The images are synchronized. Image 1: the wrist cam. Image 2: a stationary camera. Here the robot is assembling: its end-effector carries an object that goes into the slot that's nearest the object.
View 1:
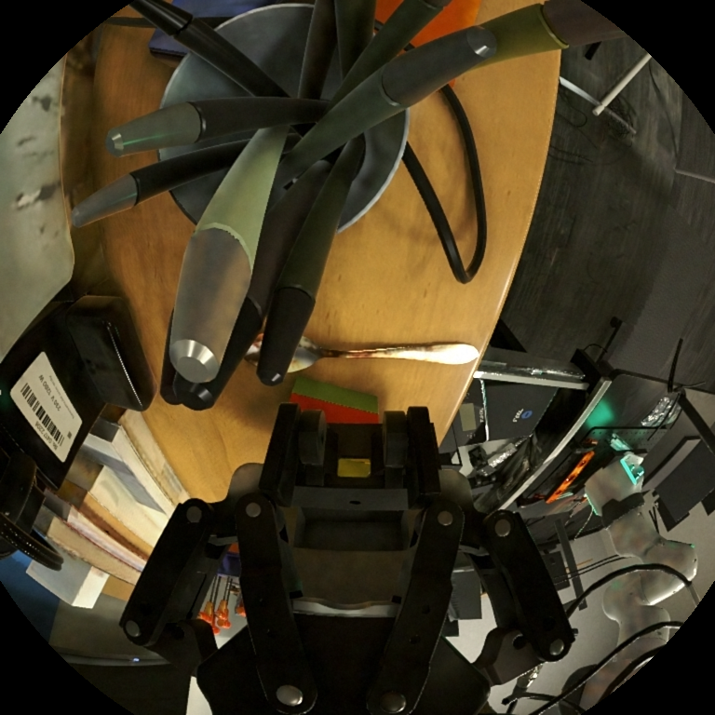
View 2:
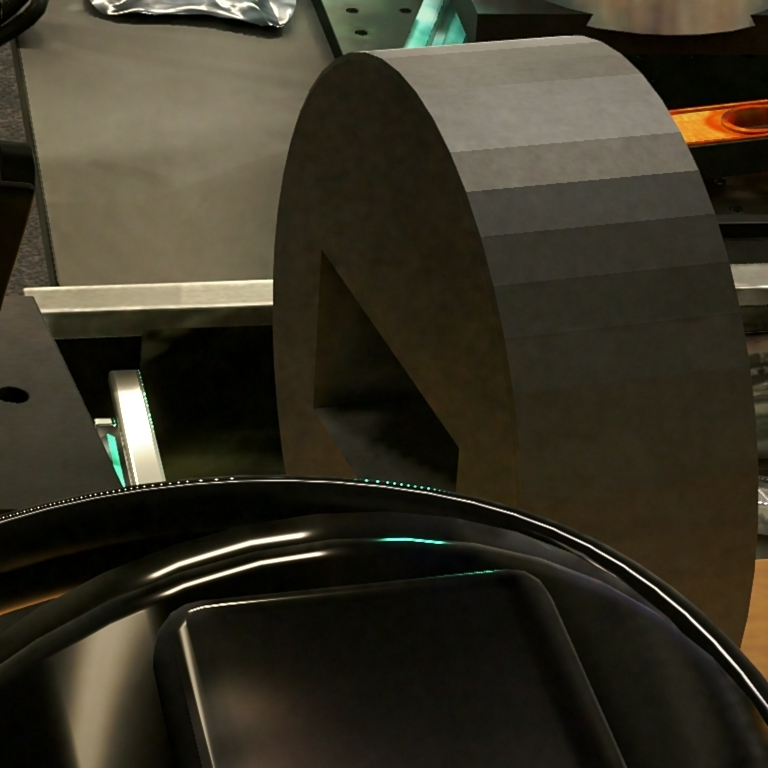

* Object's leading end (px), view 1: [355, 481]

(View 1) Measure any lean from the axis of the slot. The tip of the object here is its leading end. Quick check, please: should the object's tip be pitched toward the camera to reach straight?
Yes
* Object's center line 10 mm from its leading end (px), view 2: [18, 477]
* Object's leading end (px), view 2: [72, 475]
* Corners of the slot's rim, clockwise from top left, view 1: [298, 503], [406, 504], [410, 550], [292, 548]
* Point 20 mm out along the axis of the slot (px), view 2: [278, 437]
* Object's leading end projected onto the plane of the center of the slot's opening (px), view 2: [373, 438]
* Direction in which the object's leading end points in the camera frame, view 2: [0.93, -0.01, 0.38]

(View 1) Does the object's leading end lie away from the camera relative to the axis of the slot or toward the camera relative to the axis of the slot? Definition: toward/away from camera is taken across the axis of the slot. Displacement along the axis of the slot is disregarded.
Away
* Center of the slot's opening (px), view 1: [351, 527]
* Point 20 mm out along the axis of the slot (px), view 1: [351, 516]
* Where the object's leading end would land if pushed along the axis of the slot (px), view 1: [356, 521]
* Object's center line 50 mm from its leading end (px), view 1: [352, 430]
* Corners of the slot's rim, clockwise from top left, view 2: [321, 249], [459, 445], [445, 617], [312, 408]
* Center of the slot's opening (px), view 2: [380, 425]

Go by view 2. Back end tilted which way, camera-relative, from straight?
Toward the camera.

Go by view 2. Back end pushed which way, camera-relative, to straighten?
Away from the camera.
